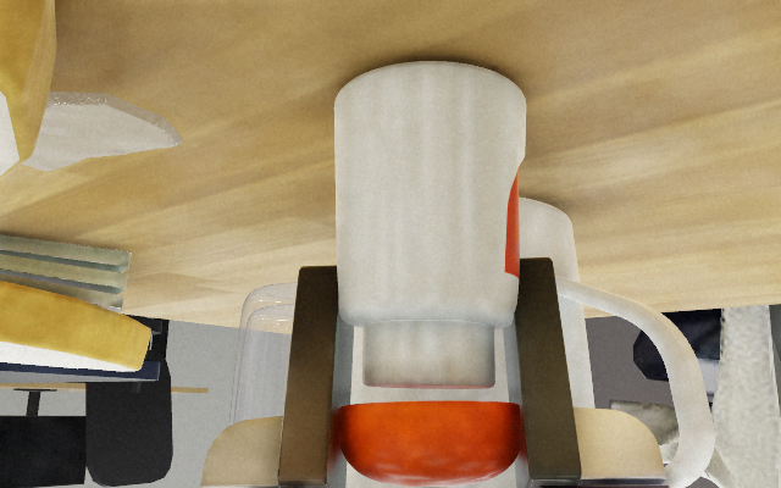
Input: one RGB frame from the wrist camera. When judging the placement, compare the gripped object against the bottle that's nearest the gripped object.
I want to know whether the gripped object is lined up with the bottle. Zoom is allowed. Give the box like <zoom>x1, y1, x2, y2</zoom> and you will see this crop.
<zoom>270, 198, 560, 488</zoom>
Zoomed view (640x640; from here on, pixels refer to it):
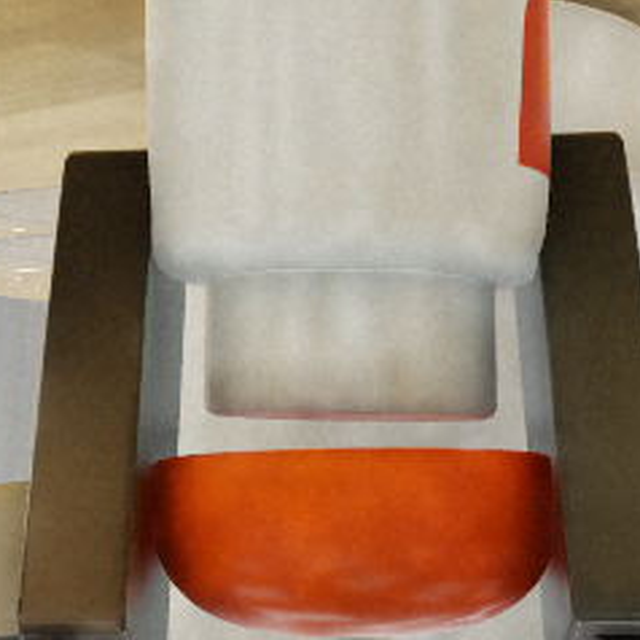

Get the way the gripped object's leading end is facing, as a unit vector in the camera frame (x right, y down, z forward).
[-0.01, -0.96, 0.29]

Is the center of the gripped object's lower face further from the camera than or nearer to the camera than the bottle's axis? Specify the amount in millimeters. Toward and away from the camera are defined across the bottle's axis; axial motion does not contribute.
Can't tell exactly from this view: somewhere between 11.0 mm nearer and 16.0 mm further. A closer look or another angle would help.

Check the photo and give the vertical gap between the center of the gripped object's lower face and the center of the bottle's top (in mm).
3.1

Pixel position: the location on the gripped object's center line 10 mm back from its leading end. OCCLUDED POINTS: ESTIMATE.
[355, 603]

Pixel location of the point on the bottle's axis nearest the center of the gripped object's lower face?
[349, 460]

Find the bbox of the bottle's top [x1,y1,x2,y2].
[203, 412, 497, 422]

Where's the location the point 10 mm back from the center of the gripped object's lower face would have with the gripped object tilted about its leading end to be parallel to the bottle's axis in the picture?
[351, 603]

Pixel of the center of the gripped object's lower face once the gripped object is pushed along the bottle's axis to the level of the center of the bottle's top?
[352, 416]

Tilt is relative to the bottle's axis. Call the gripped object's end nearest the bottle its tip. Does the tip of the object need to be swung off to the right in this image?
Yes.

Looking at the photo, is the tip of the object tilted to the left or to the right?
To the left.

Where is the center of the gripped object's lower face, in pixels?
[352, 460]

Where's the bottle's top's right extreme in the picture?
[498, 420]

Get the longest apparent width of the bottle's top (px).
294

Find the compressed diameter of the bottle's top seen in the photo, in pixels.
9

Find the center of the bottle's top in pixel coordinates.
[349, 417]

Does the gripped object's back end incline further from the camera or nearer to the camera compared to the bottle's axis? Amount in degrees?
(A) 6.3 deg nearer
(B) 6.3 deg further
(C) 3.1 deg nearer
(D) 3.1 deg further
C
